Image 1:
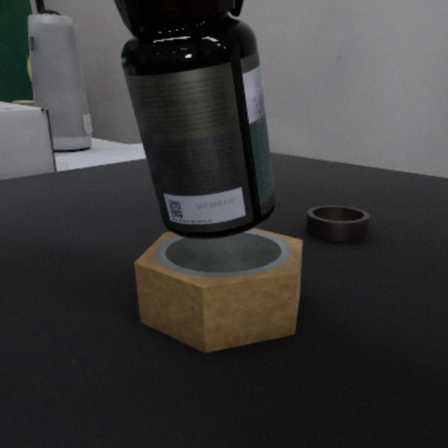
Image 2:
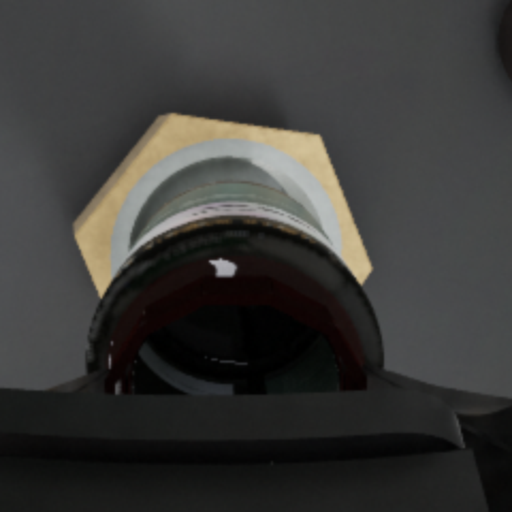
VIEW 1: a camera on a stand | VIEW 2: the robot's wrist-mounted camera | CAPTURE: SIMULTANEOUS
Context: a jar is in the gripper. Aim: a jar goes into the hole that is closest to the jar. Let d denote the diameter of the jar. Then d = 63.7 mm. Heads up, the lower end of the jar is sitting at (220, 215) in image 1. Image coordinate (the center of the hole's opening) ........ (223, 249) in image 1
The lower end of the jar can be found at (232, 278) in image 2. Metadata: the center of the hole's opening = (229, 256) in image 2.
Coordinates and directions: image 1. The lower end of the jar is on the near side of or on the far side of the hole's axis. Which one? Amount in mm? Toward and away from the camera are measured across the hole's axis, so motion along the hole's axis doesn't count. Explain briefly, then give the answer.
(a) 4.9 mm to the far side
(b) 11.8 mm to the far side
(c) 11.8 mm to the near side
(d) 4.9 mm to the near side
Image 1: leading end at (220, 215), hole at (223, 249)
Image 2: leading end at (232, 278), hole at (229, 256)
Let g be the gap along the axis, d the offset away from image 1's camera, and s the offset to the right in image 1
s ≈ -1.4 mm
In image 1 it looks 19.1 mm out along the axis: 0.94 g + 0.35 d = 19.1
In image 2 it looks 5.1 mm across the axis (down is positive): -0.98 d - 0.18 s = 5.1
Solving: g = 22.2 mm, d = -4.9 mm
Final answer: d
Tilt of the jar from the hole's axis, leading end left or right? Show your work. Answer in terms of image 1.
Leading end at (220, 215)
50 mm back along its center line: (203, 126)
If it were straight, that would be at (218, 122)
The difference has a component of 14.4 px left
At about 1.96 px/mm, that's 14.4 / 1.96 = 7.3 mm
Its rear end leans asin(7.3 / 50) = 8° that way, so its leading end points right
Final answer: Right
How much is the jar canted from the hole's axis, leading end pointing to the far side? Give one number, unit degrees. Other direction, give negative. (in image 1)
8
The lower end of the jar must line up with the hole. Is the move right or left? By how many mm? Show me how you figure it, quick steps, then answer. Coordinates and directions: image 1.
Leading end at (220, 215), hole at (223, 249)
Gap along the axis ≈ 22.2 mm
Pushed straight in, it lands at (221, 252)
Its miss has a component of 2.4 px left
Scale that way ≈ 1.7 px/mm
Offset = 2.4 / 1.7 = 1.4 mm
Final answer: 1.4 mm right
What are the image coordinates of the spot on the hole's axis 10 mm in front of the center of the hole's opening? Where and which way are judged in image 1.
(223, 233)
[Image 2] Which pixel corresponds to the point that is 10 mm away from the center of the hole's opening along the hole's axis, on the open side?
(235, 260)
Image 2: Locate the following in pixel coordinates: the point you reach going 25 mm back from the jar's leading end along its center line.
(233, 297)
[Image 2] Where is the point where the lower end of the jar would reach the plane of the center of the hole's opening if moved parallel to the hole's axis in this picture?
(219, 267)
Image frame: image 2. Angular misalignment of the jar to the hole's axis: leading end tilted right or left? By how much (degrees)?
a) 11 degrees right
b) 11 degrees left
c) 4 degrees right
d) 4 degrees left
a
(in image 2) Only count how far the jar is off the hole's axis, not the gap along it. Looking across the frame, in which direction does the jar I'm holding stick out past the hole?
To the left.
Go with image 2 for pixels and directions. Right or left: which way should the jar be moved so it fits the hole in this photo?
right
